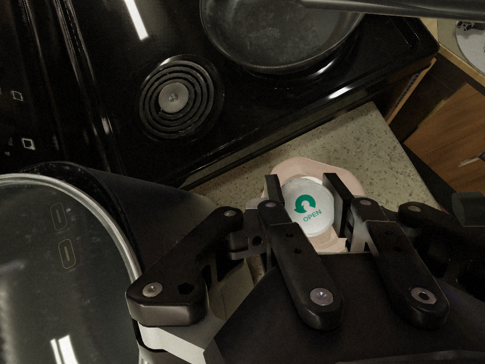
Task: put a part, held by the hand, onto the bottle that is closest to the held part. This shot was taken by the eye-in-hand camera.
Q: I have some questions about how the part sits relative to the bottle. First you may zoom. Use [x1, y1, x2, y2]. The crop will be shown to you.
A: [260, 160, 360, 260]
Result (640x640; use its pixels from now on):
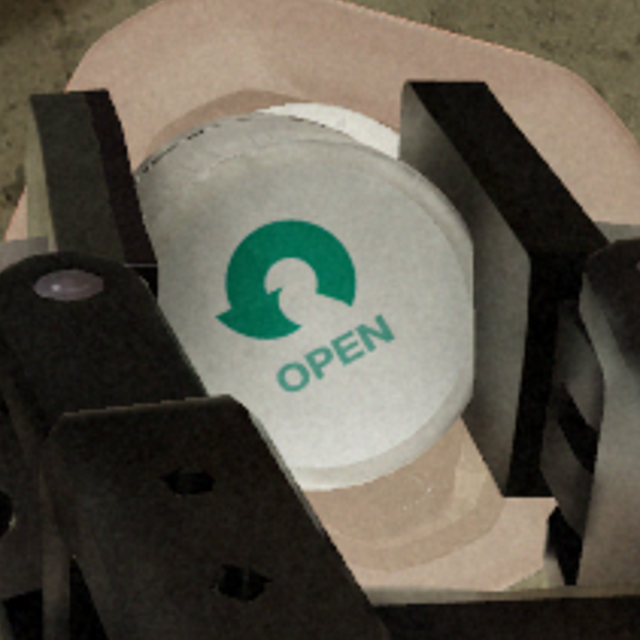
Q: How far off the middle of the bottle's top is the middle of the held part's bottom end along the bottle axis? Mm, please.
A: Can't tell exactly from nearly end-on: about 0 to 14 mm. A side view would help.
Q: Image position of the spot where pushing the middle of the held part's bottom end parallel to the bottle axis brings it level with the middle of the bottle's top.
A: [262, 285]
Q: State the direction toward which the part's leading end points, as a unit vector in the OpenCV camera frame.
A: [0.03, -0.10, 0.99]
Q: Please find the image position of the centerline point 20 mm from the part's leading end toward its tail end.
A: [302, 320]
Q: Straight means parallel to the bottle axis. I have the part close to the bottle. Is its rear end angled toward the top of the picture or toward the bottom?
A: Bottom
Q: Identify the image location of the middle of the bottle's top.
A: [299, 231]
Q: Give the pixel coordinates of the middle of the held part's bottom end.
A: [259, 277]
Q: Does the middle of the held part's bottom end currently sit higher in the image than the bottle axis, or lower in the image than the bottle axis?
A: lower
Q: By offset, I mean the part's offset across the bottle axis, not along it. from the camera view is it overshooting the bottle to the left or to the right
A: to the left
